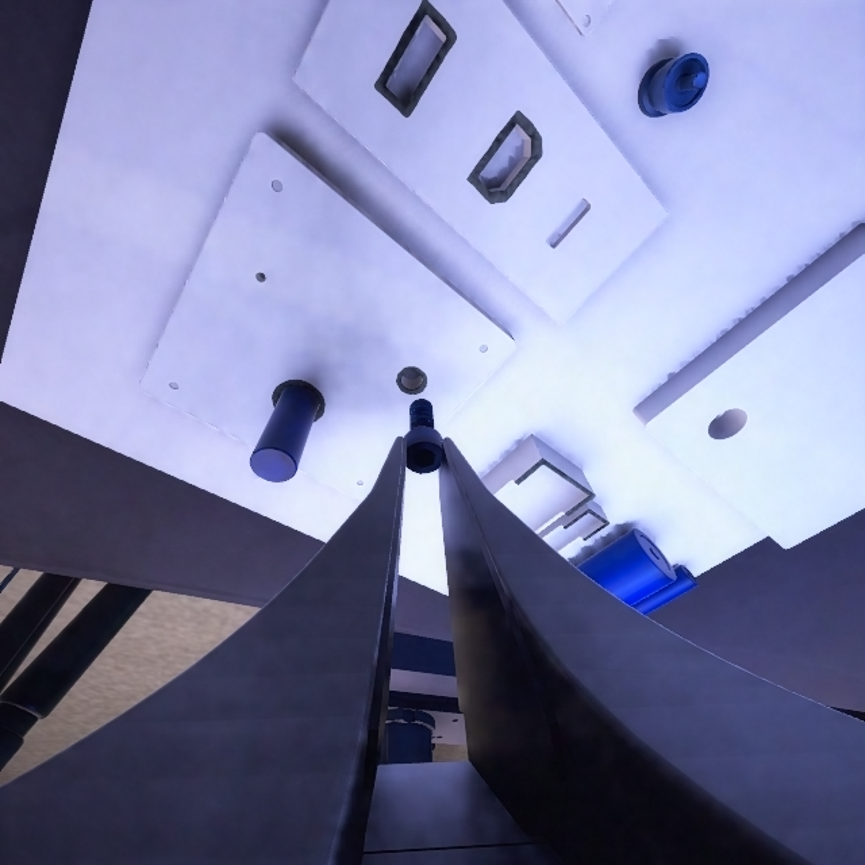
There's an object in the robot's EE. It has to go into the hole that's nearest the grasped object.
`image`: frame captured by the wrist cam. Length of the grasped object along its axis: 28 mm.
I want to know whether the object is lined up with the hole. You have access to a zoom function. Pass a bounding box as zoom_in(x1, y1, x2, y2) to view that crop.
zoom_in(360, 270, 550, 460)
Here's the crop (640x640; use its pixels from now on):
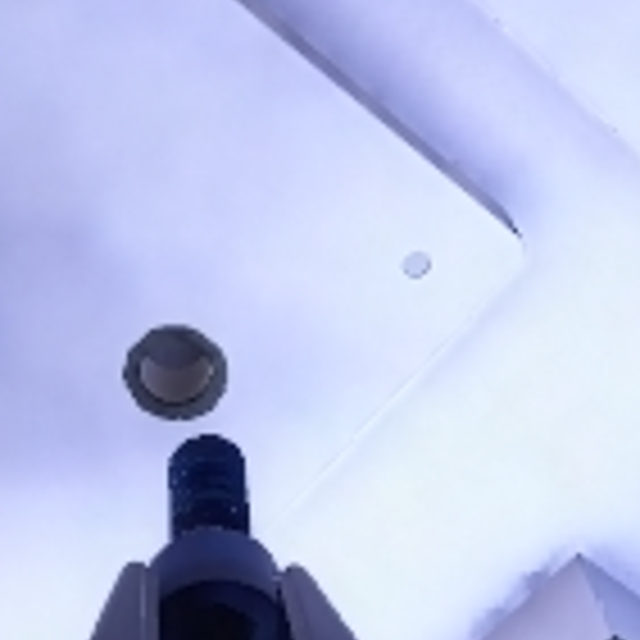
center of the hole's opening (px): [176, 374]
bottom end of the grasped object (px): [206, 464]
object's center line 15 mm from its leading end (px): [211, 549]
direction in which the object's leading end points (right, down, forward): [-0.05, -0.59, 0.81]
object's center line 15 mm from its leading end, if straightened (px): [211, 547]
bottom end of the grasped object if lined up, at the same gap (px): [179, 512]
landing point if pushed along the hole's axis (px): [199, 331]
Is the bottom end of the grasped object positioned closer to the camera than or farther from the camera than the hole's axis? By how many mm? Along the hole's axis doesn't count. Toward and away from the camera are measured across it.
5.8 mm closer
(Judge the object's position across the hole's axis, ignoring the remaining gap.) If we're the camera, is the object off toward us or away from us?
toward us
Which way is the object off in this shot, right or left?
It's off to the right.
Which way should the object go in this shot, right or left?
It should go left.
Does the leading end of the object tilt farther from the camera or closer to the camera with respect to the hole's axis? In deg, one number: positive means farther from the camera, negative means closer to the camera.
-1
